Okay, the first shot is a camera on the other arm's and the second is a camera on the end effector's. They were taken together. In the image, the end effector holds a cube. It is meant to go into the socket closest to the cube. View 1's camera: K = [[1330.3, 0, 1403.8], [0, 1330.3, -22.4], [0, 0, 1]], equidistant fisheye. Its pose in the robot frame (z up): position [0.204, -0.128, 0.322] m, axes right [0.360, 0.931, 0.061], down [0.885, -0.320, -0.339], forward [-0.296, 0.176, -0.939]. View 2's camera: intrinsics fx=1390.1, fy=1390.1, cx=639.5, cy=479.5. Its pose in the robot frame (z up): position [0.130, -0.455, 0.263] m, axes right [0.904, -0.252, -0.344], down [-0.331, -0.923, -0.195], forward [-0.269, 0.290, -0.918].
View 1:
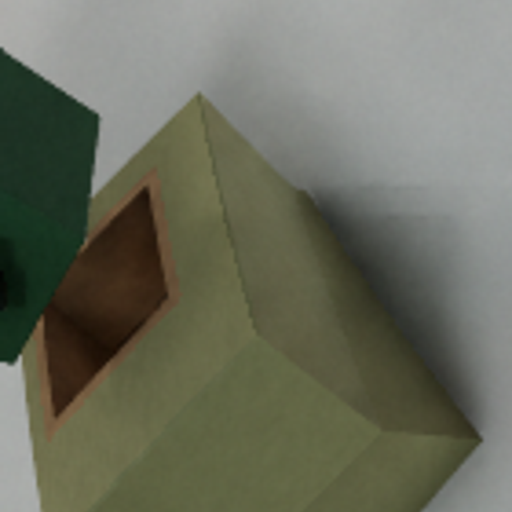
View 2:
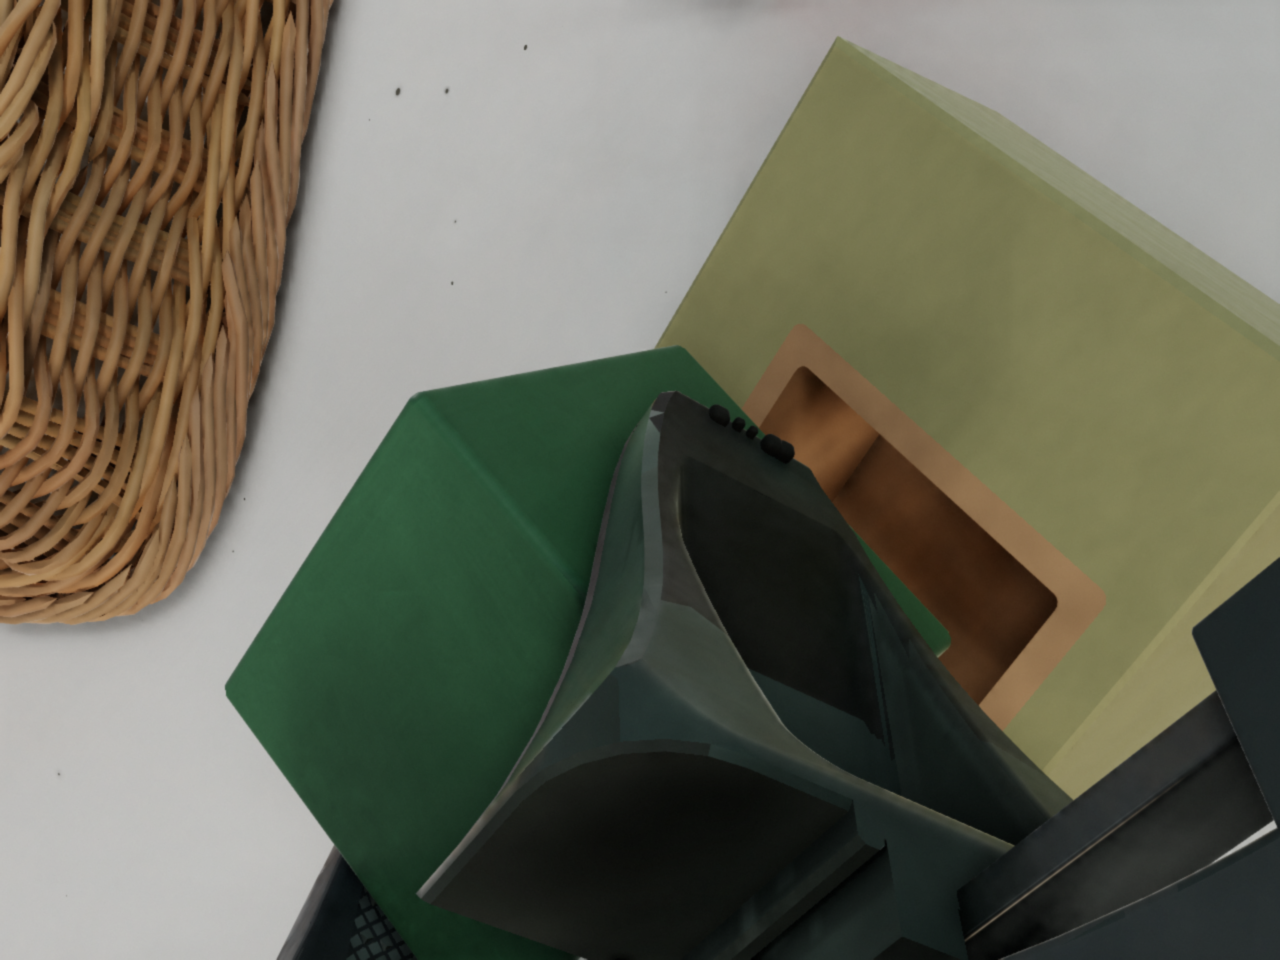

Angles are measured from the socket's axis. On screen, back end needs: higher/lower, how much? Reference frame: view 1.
Higher, 11°
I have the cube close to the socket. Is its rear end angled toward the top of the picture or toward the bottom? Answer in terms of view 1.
Bottom
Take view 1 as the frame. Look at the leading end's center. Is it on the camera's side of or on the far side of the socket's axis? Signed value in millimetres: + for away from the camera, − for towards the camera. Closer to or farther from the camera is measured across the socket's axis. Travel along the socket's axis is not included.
-0.4
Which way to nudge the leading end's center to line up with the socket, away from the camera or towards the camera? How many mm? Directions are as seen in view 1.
away, 0.4 mm
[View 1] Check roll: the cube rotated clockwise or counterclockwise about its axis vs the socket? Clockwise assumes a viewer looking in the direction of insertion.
clockwise
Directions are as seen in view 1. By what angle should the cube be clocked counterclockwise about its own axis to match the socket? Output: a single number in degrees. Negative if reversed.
10
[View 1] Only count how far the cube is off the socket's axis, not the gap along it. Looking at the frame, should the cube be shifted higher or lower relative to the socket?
Lower
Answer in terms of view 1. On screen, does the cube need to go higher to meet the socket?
No
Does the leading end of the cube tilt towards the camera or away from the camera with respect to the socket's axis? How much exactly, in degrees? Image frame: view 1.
towards, 11°
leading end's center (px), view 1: (55,239)
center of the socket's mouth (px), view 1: (99,297)
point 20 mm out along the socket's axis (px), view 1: (48,253)
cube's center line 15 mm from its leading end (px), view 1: (9,211)
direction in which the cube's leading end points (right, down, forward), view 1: [0.32, 0.53, 0.79]
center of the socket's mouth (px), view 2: (818,617)
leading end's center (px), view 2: (700,609)
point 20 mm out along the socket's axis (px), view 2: (726,621)
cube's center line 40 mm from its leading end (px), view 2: (502,708)
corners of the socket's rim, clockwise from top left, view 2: (802,360), (1061,601), (835,884), (629,629)
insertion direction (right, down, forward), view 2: [0.68, 0.04, 0.73]
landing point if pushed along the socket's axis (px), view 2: (795,606)
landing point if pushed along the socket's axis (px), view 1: (107,285)
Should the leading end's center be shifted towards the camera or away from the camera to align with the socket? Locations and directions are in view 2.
towards
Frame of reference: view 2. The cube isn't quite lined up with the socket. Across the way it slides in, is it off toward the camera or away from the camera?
away
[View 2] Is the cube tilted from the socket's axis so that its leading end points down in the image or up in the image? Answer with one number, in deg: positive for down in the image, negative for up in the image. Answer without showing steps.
-14
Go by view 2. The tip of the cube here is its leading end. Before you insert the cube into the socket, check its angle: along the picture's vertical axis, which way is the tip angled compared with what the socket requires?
Up
